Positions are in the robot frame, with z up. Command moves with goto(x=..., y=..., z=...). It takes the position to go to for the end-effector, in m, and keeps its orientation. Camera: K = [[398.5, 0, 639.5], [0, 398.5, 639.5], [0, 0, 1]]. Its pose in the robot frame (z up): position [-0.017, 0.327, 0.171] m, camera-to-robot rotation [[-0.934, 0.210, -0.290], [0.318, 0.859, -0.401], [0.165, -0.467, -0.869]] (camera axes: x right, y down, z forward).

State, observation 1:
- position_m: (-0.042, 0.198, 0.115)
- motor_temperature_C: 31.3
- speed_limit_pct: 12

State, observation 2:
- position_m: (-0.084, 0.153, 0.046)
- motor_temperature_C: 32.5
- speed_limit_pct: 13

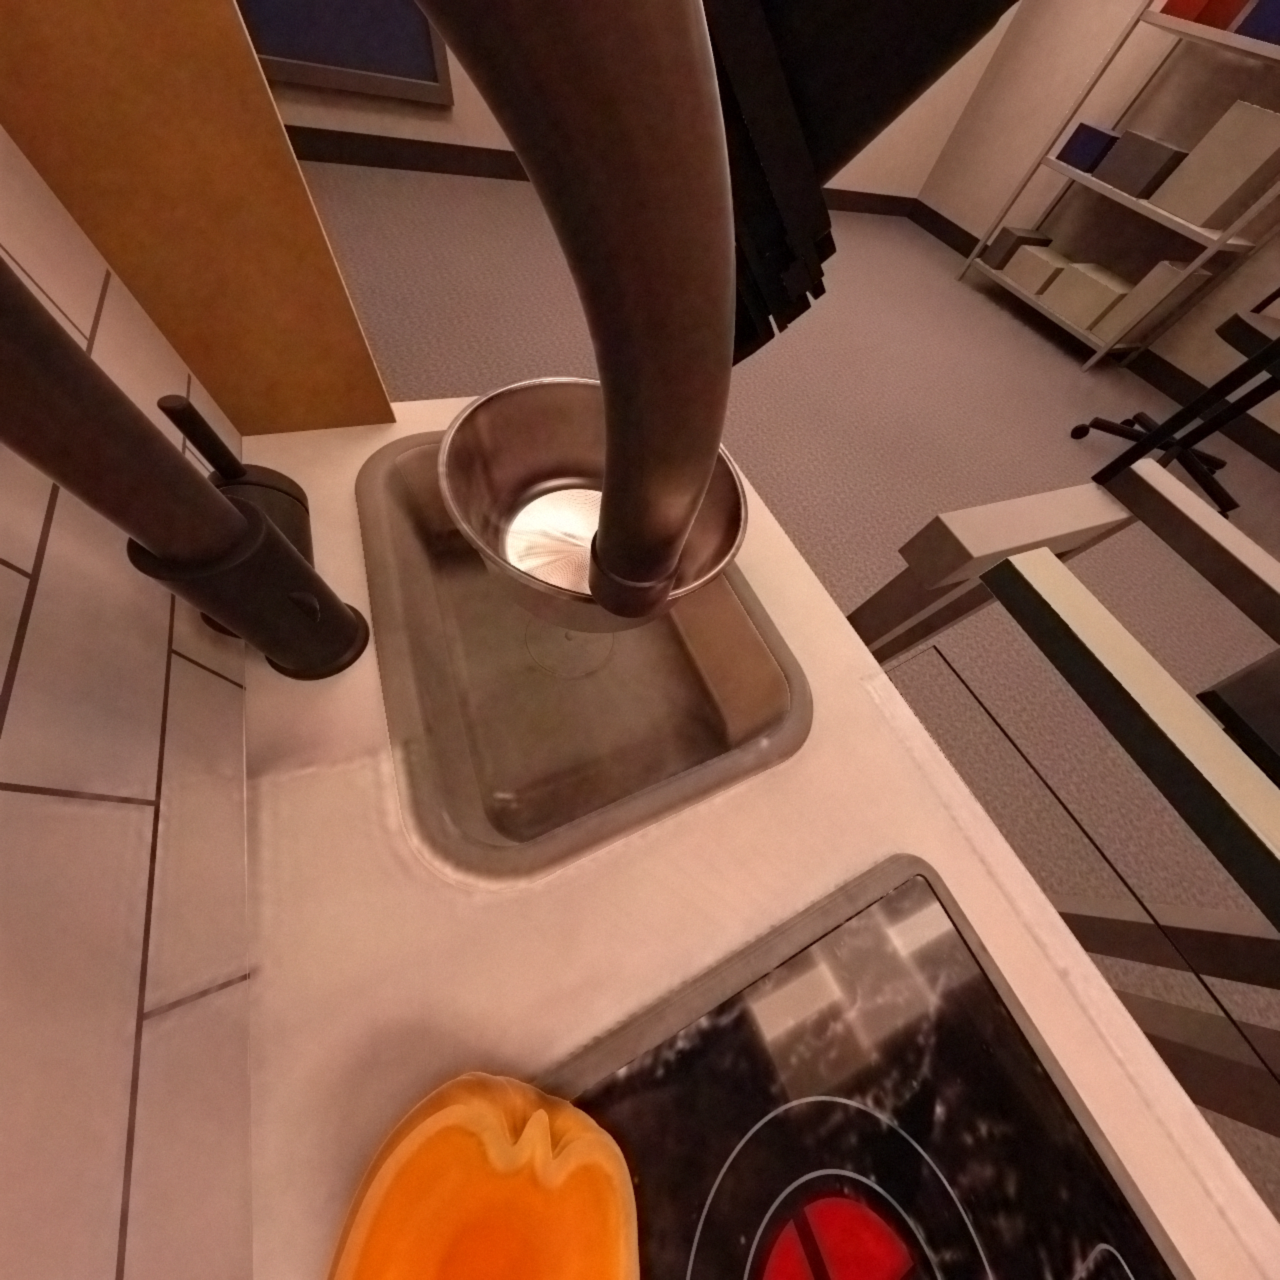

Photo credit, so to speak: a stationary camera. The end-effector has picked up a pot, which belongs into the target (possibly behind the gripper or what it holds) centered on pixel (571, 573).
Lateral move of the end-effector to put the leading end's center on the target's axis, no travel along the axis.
goto(x=-0.073, y=0.158, z=0.046)

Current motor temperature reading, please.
32.5 C

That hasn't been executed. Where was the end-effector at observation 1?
(-0.042, 0.198, 0.115)

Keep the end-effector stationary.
goto(x=-0.084, y=0.153, z=0.046)
